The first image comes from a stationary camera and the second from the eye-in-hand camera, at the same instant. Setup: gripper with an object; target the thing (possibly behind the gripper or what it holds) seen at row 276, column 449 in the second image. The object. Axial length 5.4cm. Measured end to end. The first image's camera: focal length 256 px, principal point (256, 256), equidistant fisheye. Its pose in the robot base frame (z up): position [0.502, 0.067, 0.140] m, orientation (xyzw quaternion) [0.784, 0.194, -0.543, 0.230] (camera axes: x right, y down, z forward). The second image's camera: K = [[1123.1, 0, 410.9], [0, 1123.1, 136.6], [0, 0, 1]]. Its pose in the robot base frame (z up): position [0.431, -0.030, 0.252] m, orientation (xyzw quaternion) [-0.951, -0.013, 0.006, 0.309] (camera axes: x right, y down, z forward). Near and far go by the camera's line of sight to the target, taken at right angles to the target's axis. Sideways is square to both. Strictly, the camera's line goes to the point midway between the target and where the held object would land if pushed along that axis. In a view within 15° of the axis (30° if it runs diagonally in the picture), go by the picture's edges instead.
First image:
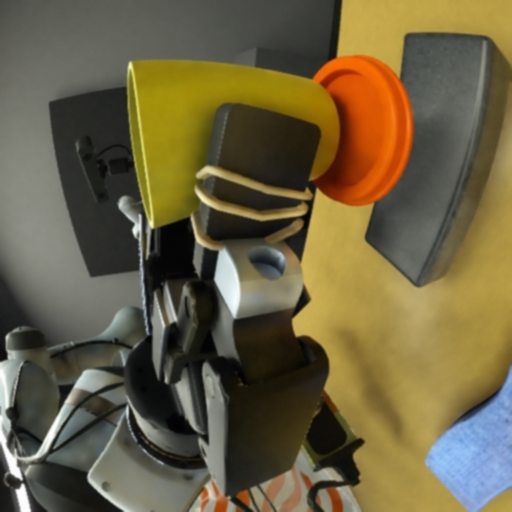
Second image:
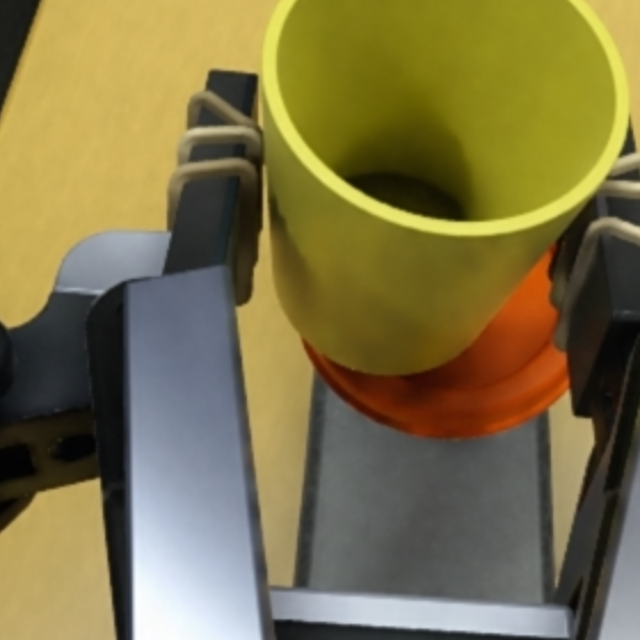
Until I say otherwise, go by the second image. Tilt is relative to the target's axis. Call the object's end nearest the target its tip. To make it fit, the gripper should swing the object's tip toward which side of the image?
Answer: Right
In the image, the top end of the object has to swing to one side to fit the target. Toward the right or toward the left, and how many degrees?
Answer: Toward the left, 9.7°
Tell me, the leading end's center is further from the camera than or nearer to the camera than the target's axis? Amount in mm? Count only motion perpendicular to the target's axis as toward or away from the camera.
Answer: 2.6 mm nearer
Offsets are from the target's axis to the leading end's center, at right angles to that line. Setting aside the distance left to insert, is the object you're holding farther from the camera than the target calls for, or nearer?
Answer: Nearer
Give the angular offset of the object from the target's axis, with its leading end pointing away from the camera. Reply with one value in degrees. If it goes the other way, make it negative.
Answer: 2.4
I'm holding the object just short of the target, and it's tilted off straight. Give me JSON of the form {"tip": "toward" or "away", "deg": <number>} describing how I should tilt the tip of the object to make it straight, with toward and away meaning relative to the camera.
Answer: {"tip": "toward", "deg": 2.4}
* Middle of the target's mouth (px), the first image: (337, 127)
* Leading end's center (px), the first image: (302, 129)
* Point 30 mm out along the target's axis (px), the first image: (246, 121)
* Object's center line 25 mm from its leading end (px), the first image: (235, 131)
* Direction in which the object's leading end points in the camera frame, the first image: [0.87, -0.27, 0.41]
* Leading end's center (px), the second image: (385, 269)
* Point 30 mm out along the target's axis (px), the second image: (453, 174)
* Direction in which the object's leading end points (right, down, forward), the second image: [-0.16, 0.55, 0.82]
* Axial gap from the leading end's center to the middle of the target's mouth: 6.8 mm
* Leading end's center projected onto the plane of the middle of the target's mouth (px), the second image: (386, 290)
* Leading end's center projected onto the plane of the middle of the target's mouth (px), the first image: (318, 130)
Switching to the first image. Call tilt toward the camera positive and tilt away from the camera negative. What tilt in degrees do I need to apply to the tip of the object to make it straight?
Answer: +9.5°
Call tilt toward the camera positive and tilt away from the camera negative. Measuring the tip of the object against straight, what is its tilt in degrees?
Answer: -9.5°
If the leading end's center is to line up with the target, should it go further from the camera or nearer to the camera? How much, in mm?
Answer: 10.6 mm nearer
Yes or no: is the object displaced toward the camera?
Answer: No
